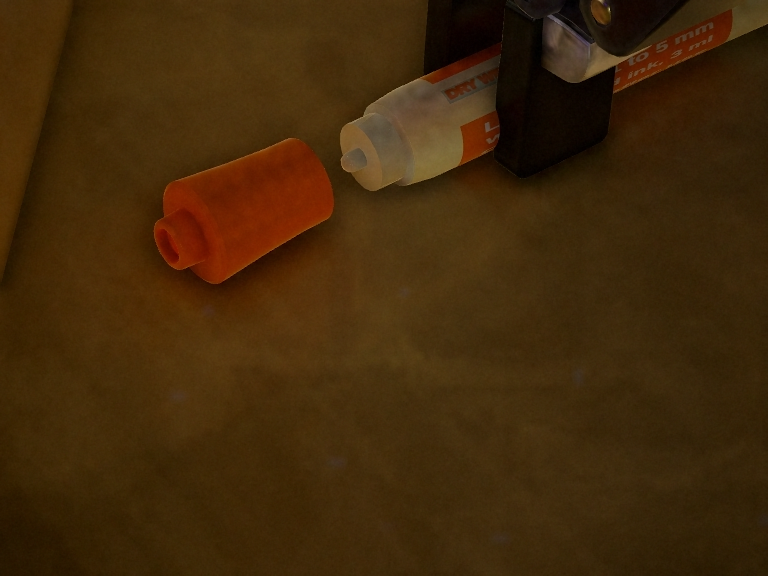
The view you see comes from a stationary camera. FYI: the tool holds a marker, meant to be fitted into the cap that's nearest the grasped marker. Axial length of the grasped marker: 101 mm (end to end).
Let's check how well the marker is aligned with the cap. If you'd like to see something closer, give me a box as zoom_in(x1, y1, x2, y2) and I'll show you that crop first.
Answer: zoom_in(210, 0, 600, 390)
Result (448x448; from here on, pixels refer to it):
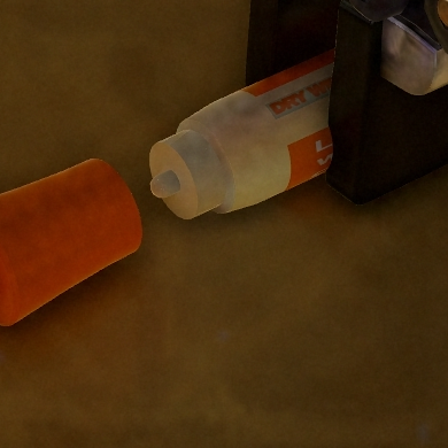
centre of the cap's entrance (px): [111, 206]
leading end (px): [152, 190]
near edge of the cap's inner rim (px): [130, 196]
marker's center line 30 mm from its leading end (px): [308, 119]
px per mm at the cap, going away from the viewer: 3.0
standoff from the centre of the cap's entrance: 8.3 mm
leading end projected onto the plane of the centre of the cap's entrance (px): [108, 211]
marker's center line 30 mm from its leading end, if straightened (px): [304, 117]

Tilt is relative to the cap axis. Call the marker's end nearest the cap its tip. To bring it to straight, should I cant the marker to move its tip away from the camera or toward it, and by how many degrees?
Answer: Tip toward the camera, 2°

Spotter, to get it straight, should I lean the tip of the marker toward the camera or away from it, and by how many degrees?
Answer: Toward the camera, 2°

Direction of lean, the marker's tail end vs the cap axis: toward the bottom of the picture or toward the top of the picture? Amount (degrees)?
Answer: down, 1 deg

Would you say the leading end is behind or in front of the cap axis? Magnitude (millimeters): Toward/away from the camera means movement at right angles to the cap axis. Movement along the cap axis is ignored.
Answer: behind, 1.5 mm
